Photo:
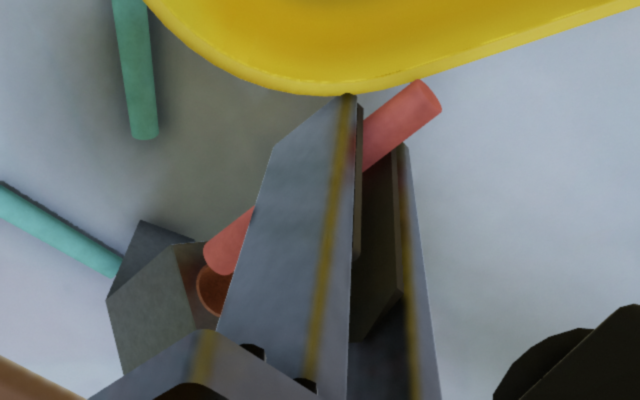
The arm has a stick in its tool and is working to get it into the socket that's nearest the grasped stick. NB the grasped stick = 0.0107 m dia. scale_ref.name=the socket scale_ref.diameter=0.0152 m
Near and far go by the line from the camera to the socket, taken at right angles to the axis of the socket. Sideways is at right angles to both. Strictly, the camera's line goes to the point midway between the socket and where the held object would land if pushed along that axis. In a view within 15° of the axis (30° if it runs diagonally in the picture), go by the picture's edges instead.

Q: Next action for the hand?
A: Tilt the stick's back end 14 degrees toward the viewer, pivoting on its leading end. Shift the stick 7.8 mm toward the bottom of the picture. Then guide it straight in.
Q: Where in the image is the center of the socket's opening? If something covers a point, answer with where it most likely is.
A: (223, 289)
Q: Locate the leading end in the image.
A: (217, 258)
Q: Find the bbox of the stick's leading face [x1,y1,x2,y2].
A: [202, 241, 232, 276]
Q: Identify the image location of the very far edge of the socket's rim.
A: (240, 276)
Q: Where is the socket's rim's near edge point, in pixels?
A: (204, 303)
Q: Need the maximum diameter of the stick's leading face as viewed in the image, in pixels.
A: 39 px
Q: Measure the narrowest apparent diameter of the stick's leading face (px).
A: 24 px
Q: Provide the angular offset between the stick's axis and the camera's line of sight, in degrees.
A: 53 degrees
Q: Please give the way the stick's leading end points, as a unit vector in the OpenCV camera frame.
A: [-0.72, 0.54, 0.44]
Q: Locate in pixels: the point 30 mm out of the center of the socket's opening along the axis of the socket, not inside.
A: (285, 247)
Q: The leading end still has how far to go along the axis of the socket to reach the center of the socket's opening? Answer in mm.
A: 5.7 mm
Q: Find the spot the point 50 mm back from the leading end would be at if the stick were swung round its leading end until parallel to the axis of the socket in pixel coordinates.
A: (333, 172)
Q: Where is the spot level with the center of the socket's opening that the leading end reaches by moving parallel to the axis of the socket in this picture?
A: (207, 266)
